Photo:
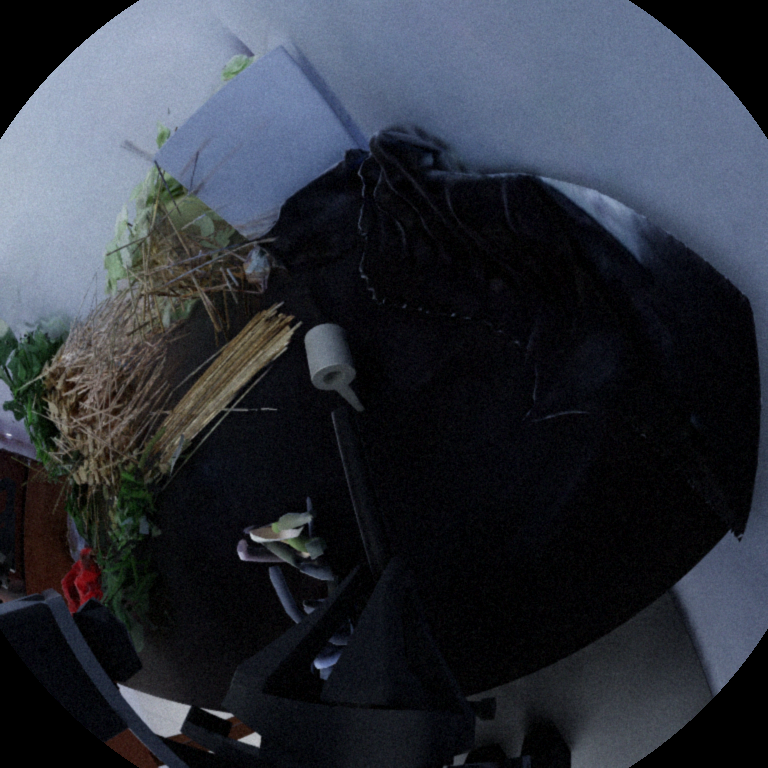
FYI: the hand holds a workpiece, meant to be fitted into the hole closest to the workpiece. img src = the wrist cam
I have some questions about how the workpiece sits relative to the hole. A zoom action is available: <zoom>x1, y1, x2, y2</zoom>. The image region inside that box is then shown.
<zoom>220, 340, 390, 510</zoom>
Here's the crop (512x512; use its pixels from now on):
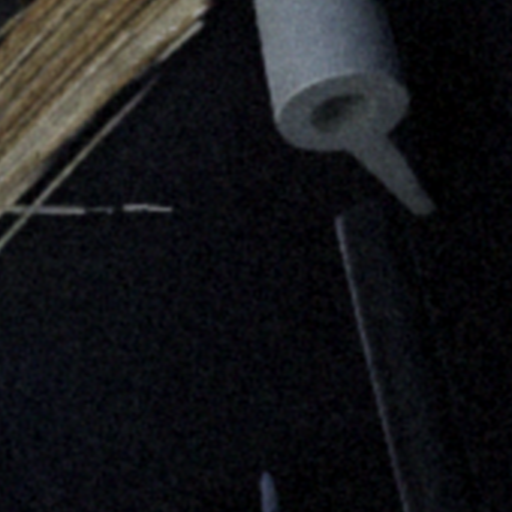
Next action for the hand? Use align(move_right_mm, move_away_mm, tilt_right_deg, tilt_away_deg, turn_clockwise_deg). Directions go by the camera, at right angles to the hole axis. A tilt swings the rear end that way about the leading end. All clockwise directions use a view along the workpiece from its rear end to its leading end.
align(-0.3, -2.0, 1, 0, 0)
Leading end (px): [369, 215]
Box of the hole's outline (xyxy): [309, 93, 377, 133]
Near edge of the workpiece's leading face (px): [365, 199]
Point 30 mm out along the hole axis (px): [378, 255]
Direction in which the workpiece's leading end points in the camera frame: [-0.27, -0.82, 0.50]
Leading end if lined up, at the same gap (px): [366, 210]
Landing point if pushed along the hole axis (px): [346, 119]
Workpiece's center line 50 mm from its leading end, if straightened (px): [440, 484]
